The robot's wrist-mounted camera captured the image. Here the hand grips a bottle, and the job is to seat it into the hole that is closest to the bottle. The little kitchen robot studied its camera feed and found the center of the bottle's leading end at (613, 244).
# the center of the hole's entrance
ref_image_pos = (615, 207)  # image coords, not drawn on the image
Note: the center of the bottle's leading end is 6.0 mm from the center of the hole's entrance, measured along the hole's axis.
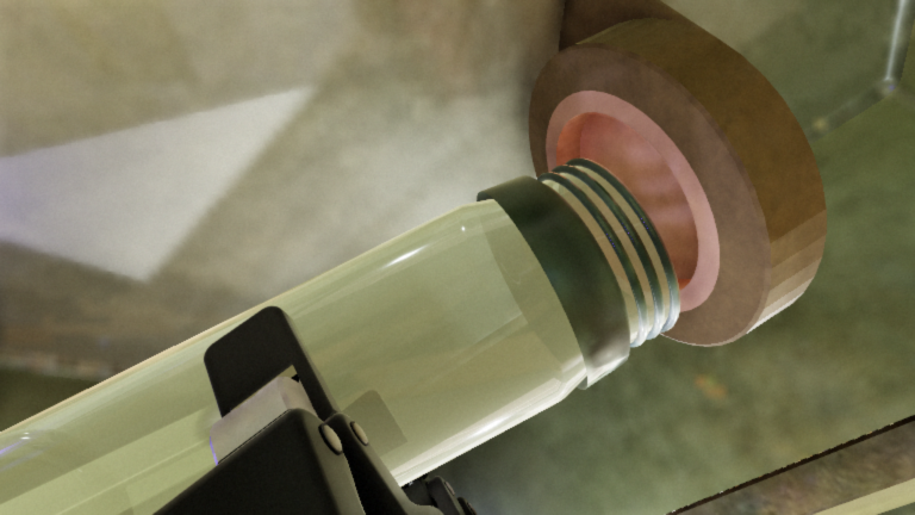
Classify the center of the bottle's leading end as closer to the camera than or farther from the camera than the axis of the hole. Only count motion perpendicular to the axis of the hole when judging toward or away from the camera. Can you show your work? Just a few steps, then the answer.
Leading end at (613, 244), hole at (615, 207)
Gap along the axis ≈ 6.0 mm
Pushed straight in, it lands at (627, 236)
Its miss has a component of 4.5 px farther from the camera
Scale that way ≈ 1.6 px/mm
Offset = 4.5 / 1.6 = 2.8 mm
Answer: Farther

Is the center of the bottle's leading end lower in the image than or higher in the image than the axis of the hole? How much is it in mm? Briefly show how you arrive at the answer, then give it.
Leading end at (613, 244), hole at (615, 207)
Gap along the axis ≈ 6.0 mm
Pushed straight in, it lands at (627, 236)
Its miss has a component of 30.7 px down in the image
Scale that way ≈ 3.08 px/mm
Offset = 30.7 / 3.08 = 10.0 mm
Answer: Lower, 10.0 mm

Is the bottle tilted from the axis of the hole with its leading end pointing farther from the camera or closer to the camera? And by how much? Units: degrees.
Closer, 5°

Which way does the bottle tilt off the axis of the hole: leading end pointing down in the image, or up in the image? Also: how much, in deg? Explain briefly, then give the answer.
Leading end at (613, 244)
50 mm back along its center line: (477, 314)
If it were straight, that would be at (482, 320)
The difference has a component of 7.3 px up in the image
At about 3.22 px/mm, that's 7.3 / 3.22 = 2.3 mm
Its rear end leans asin(2.3 / 50) = 3° that way, so its leading end points down in the image
Answer: Down, 3°

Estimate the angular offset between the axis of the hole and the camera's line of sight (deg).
60°

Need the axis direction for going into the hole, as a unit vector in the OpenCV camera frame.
[0.87, -0.47, 0.16]

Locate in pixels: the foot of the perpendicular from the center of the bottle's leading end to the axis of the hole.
(600, 216)
